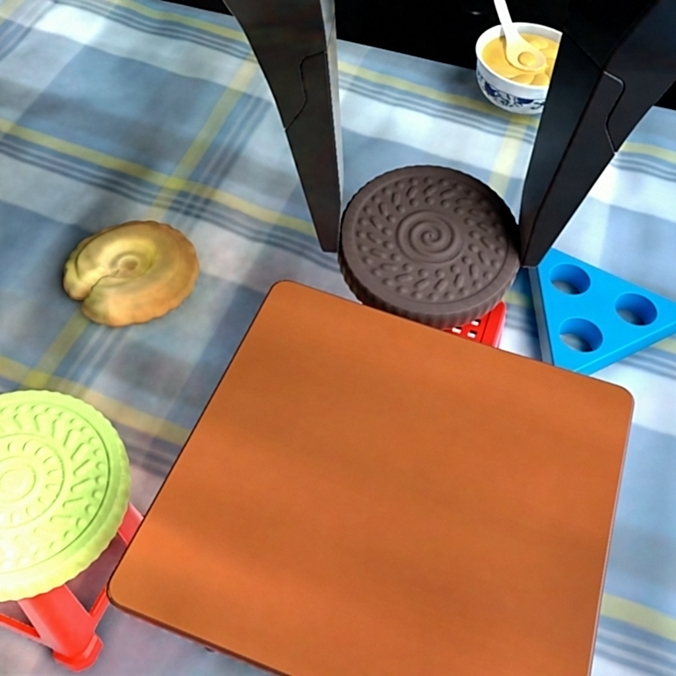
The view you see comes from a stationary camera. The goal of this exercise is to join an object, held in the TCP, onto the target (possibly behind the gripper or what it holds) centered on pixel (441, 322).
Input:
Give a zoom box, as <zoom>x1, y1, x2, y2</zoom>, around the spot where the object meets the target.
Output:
<zoom>200, 90, 580, 470</zoom>
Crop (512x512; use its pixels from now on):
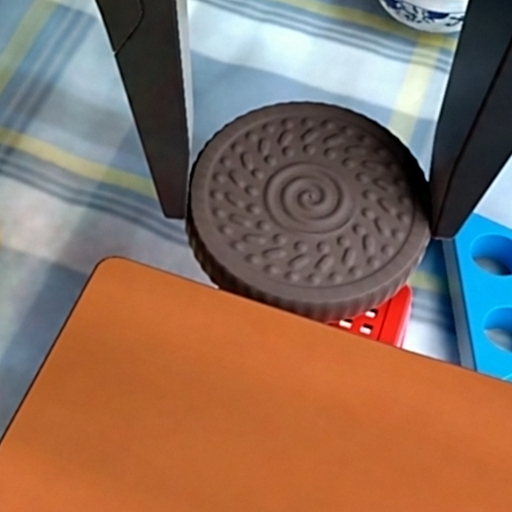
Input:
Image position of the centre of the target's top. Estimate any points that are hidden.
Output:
(325, 313)
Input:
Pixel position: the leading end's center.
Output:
(304, 220)
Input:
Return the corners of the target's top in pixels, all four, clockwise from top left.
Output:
(274, 237), (417, 280), (382, 398), (227, 348)
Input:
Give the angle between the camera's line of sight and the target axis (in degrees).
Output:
38°
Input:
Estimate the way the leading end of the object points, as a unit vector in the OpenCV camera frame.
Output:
[-0.04, 0.44, 0.90]
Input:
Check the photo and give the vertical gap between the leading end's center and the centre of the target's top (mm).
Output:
6.5 mm
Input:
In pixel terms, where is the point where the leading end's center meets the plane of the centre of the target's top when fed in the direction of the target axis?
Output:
(299, 243)
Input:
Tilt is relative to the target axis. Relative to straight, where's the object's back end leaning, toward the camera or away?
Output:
It's leaning toward the camera.
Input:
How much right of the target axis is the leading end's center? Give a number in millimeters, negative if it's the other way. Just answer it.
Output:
-7.8
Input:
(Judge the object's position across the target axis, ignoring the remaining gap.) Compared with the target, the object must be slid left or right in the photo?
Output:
Right
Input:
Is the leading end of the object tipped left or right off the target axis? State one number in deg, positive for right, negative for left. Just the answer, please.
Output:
-2
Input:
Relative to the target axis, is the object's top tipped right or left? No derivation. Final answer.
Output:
Right
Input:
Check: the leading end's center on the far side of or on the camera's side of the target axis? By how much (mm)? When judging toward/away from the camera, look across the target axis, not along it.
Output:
Far side, 15.6 mm
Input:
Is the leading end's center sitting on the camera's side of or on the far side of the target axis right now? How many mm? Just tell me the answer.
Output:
Far side, 15.6 mm
